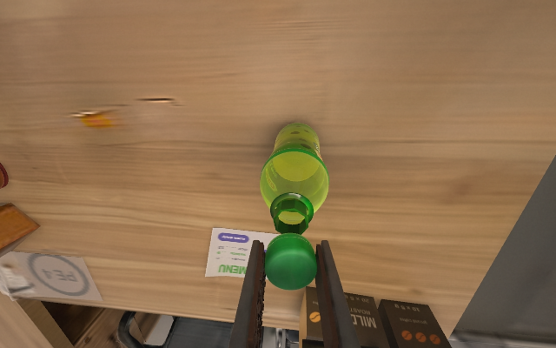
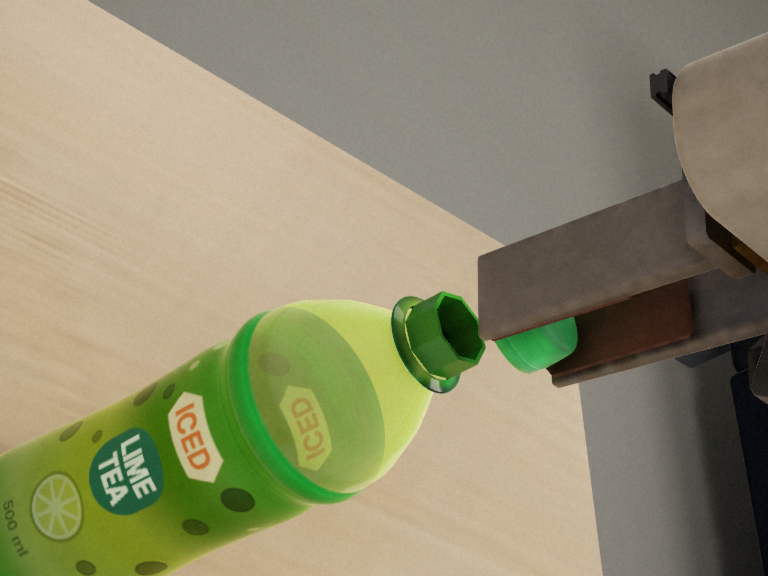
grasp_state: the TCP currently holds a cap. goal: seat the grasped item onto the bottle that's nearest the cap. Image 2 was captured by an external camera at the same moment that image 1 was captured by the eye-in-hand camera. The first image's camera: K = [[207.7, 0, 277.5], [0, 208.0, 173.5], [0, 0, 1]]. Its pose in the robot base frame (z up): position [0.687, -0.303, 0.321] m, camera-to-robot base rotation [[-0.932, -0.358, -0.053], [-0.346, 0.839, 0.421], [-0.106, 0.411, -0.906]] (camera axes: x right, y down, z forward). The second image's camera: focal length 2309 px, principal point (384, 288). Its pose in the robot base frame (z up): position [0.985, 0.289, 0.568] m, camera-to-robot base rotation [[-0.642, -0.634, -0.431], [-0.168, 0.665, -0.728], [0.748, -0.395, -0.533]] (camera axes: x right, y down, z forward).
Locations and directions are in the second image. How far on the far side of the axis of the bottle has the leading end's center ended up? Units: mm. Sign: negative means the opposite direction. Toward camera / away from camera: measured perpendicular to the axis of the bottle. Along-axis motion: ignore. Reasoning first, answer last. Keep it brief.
The second image: leading end at (510, 329), bottle at (460, 327)
The first image: leading end at (289, 252), bottle at (290, 223)
Let g be the gap along the axis, d the offset away from the second image's camera, and s the offset downward in the second image
s ≈ 7.3 mm
In the second image it looks 13.0 mm out along the axis: 0.86 g + 0.52 d = 13.0
In the first image it looks 17.8 mm out along the axis: 0.61 g - 0.5 d + 0.62 s = 17.8
Solving: g = 17.9 mm, d = -4.7 mm
=> -4.7
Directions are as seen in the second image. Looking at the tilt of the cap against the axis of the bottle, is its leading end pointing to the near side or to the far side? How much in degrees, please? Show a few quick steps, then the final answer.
Leading end at (510, 329)
10 mm back along its center line: (537, 315)
If it were straight, that would be at (536, 316)
The difference has a component of 2.0 px to the far side
At about 1.65 px/mm, that's 2.0 / 1.65 = 1.2 mm
Its rear end leans asin(1.2 / 10) = 7° that way, so its leading end points to the near side
=> near side, 7°
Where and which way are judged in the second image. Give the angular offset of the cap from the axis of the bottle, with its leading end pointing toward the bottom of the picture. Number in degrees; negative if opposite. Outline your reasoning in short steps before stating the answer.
Leading end at (510, 329)
10 mm back along its center line: (537, 315)
If it were straight, that would be at (536, 316)
The difference has a component of 0.5 px toward the top of the picture
At about 3.37 px/mm, that's 0.5 / 3.37 = 0.1 mm
Its rear end leans asin(0.1 / 10) = 1° that way, so its leading end points toward the bottom of the picture
=> 1
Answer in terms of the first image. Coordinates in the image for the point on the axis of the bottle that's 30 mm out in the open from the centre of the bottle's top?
(287, 257)
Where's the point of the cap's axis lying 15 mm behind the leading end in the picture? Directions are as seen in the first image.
(290, 271)
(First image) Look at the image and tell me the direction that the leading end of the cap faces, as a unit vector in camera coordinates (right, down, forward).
[0.02, -0.33, 0.94]
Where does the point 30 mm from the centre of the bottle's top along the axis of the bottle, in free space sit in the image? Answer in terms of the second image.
(537, 288)
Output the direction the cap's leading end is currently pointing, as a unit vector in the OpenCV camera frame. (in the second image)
[-0.80, 0.43, 0.42]
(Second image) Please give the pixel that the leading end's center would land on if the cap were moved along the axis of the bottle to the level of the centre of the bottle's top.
(463, 352)
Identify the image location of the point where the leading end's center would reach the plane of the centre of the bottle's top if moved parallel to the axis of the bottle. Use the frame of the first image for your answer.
(291, 233)
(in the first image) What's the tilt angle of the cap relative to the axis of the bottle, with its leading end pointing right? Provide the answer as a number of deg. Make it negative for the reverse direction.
-5
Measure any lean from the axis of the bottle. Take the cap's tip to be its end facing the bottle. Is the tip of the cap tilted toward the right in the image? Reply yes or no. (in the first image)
no
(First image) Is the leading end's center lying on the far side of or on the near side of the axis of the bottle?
far side
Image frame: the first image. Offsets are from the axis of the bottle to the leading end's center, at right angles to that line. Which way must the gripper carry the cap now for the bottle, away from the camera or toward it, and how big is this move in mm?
Toward the camera, 8.6 mm.
